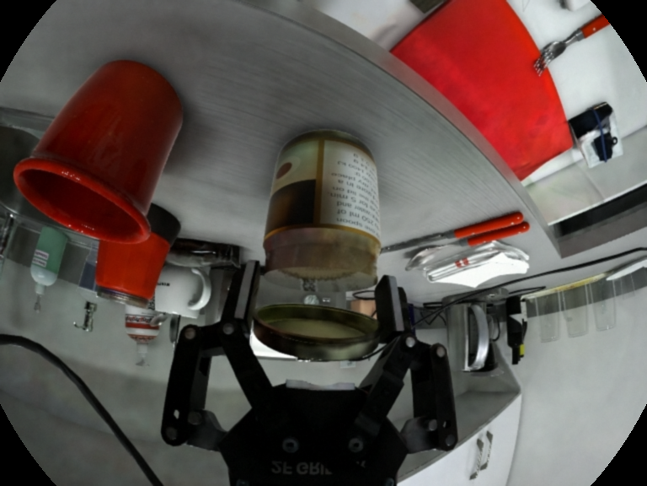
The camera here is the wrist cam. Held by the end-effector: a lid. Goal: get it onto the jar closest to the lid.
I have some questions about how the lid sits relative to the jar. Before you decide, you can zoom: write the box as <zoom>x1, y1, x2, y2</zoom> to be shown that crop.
<zoom>210, 160, 420, 370</zoom>
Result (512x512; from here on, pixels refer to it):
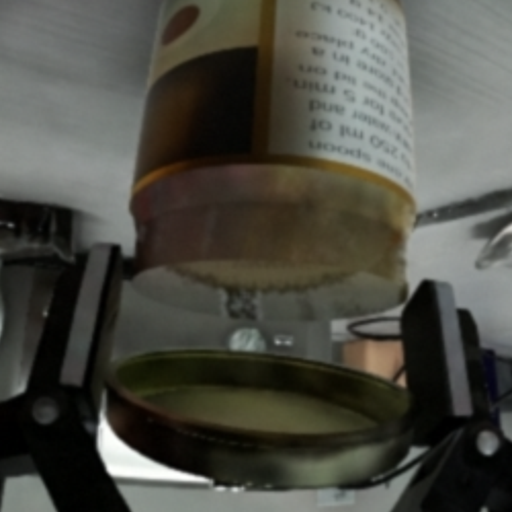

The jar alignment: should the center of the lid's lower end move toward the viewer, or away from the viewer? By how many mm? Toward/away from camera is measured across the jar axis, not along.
Hard to tell from this view: probably between 5.0 mm toward and 6.0 mm away. A closer look or another angle would help.

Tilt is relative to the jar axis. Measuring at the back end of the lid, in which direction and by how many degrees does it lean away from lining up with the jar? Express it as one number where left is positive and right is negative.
+4°

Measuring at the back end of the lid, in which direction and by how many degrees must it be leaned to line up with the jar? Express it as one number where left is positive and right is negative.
-4°

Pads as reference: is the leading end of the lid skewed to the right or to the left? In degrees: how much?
0 deg

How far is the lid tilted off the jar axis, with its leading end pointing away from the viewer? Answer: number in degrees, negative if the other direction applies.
-19

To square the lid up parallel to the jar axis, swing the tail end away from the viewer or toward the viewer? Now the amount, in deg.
toward, 19 deg
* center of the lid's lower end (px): (263, 383)
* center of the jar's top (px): (269, 297)
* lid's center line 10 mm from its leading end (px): (258, 422)
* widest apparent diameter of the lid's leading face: 319 px
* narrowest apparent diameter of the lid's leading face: 84 px
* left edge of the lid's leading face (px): (108, 362)
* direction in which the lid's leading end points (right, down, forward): [0.11, -0.99, 0.04]
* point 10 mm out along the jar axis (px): (267, 338)
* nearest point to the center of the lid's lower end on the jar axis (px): (265, 383)
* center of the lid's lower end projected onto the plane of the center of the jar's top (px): (267, 297)
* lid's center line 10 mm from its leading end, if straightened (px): (261, 424)
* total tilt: 19 deg
